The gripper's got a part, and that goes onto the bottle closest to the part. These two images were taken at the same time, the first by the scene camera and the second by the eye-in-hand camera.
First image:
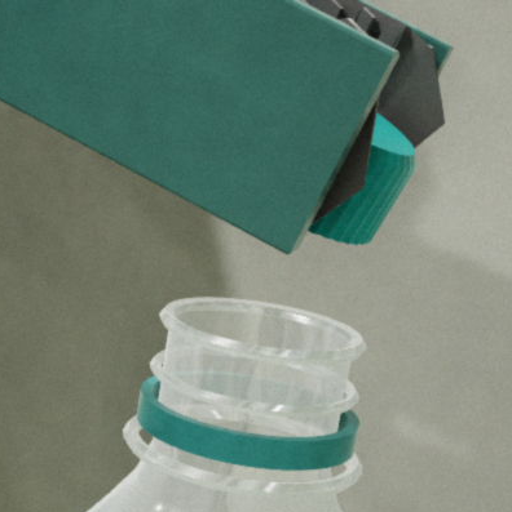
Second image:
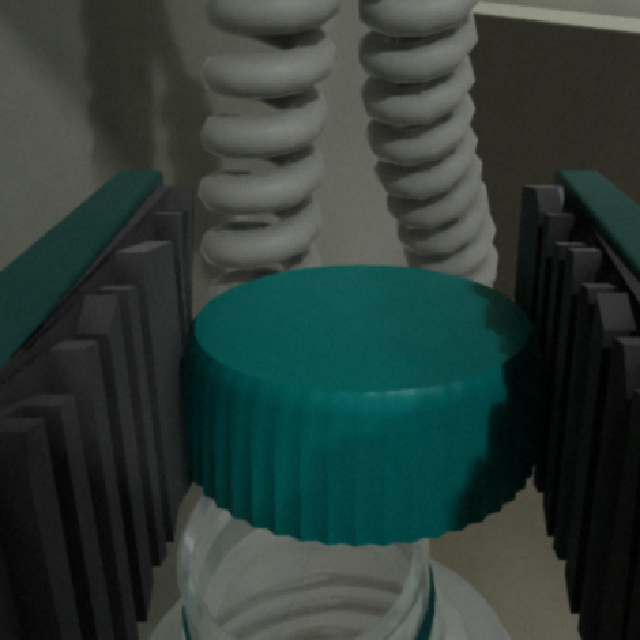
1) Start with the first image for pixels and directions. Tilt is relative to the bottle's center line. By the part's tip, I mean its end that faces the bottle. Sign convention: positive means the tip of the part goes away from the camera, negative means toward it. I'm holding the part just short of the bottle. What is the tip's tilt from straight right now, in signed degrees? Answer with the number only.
7

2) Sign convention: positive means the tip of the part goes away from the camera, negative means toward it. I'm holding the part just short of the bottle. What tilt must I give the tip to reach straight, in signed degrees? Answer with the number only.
-7

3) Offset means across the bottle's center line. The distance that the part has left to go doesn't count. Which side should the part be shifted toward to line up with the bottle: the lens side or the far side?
the far side

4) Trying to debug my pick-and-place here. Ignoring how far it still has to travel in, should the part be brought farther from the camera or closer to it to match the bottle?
Farther

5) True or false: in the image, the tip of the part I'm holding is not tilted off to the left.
False

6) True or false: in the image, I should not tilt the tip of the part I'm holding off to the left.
True
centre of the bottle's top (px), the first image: (263, 322)
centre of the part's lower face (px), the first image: (262, 173)
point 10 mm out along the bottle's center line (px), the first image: (276, 249)
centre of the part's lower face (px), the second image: (362, 436)
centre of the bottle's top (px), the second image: (303, 539)
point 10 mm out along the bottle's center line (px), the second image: (296, 487)
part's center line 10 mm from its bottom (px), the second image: (362, 336)
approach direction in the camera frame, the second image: [0.01, 0.77, 0.64]
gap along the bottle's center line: 20.4 mm
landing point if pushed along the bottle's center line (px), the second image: (365, 553)
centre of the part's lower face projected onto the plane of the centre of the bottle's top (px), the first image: (236, 329)

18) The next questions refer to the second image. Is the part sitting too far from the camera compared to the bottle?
No

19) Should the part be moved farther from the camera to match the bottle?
Yes
